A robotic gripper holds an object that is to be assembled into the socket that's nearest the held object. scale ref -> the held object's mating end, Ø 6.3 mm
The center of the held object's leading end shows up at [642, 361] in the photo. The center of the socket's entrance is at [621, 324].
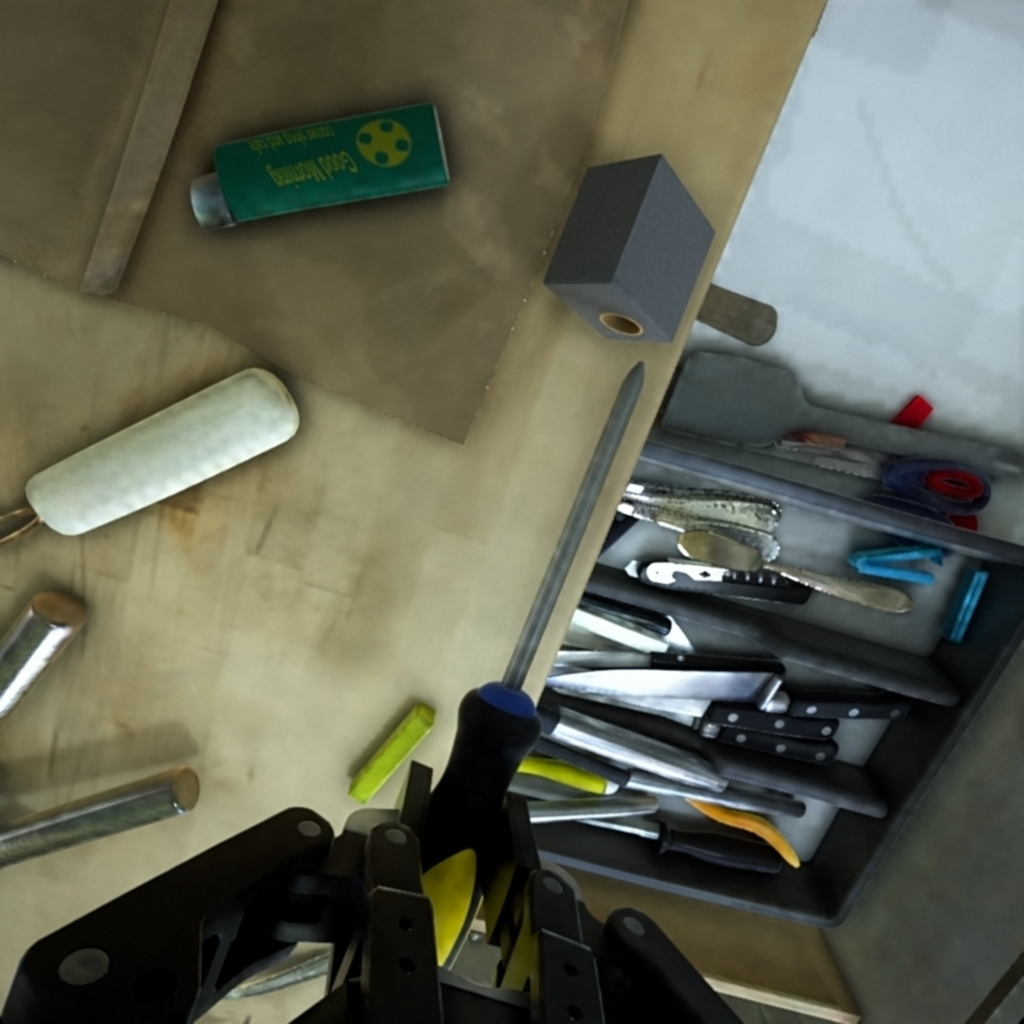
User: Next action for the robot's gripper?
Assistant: Shift the object 9.8 mm to the left and 5.2 mm away from the viewer. Then push it straight in.

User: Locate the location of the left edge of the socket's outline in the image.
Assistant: [602, 317]

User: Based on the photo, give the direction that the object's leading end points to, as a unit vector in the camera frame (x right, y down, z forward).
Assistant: [0.37, -0.93, 0.01]

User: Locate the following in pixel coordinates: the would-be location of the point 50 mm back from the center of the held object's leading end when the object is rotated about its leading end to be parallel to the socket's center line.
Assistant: [579, 521]

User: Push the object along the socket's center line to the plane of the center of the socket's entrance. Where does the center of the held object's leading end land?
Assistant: [654, 329]

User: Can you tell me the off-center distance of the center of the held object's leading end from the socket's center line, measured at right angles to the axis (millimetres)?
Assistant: 11.1 mm
